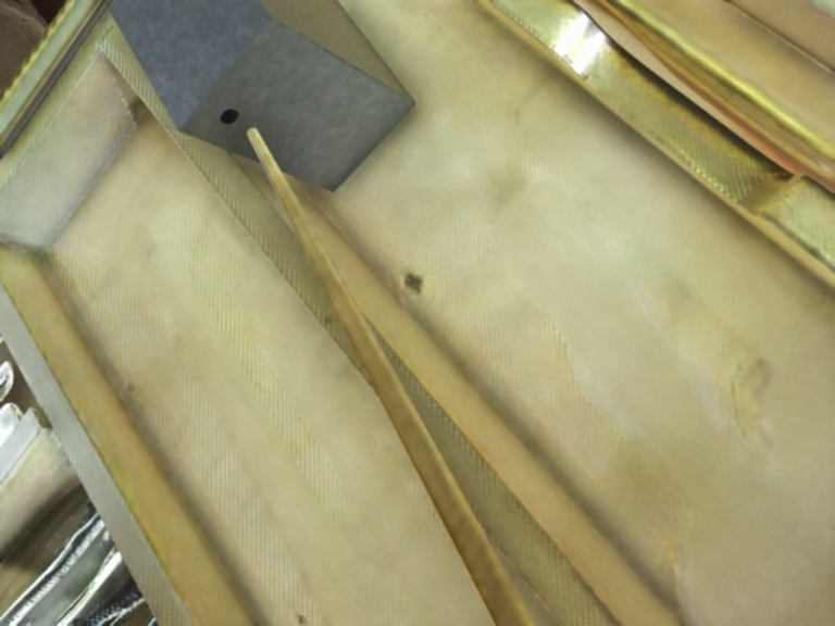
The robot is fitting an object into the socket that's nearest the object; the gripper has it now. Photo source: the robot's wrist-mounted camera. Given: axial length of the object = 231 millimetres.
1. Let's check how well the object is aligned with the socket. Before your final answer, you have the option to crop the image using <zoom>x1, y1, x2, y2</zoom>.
<zoom>200, 40, 340, 180</zoom>
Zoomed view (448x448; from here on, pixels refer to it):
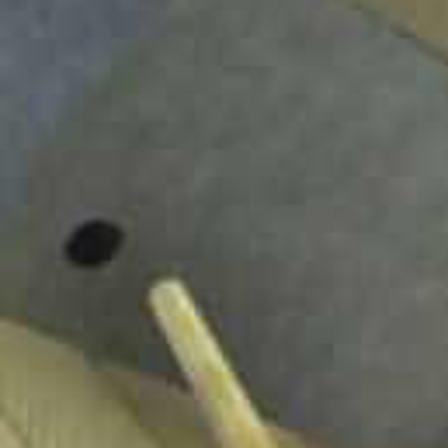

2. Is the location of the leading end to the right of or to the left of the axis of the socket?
Right

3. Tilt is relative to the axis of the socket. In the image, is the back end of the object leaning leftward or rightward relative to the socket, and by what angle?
Leftward, 3°

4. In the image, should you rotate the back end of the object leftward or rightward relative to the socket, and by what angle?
Rightward, 3°

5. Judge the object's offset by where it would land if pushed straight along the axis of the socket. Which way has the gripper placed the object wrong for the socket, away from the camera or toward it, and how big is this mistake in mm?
Toward the camera, 1.4 mm.

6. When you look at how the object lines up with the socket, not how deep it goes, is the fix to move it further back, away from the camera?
Yes
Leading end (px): (166,292)
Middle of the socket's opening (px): (93,244)
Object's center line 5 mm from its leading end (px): (187,333)
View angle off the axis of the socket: 47°
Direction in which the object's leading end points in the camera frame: [-0.45, -0.77, 0.45]
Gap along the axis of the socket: 10.1 mm
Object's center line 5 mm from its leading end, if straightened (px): (190,331)
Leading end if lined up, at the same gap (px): (140,321)
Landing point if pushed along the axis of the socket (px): (118,216)
